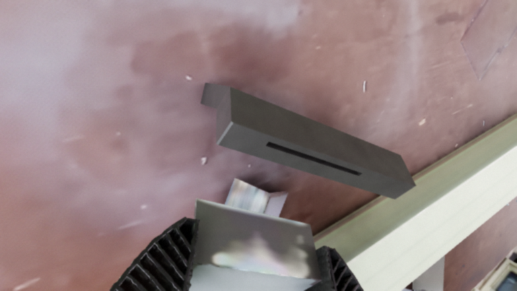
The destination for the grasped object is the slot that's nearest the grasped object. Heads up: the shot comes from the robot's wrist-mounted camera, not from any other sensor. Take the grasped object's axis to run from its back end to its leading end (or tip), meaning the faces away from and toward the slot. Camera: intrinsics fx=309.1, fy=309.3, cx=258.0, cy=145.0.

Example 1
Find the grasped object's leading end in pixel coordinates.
(257, 213)

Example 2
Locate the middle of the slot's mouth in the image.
(317, 160)

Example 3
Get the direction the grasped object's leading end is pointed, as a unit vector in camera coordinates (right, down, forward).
[-0.08, -0.74, 0.67]

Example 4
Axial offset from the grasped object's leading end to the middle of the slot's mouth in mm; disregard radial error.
24.3 mm

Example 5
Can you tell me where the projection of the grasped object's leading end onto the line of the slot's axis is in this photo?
(329, 203)

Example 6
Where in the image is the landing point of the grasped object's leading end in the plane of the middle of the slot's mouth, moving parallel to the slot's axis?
(253, 169)

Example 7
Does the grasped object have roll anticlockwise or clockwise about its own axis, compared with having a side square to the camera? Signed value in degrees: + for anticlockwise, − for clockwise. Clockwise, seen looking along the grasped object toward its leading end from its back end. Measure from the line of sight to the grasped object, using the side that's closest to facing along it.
-32
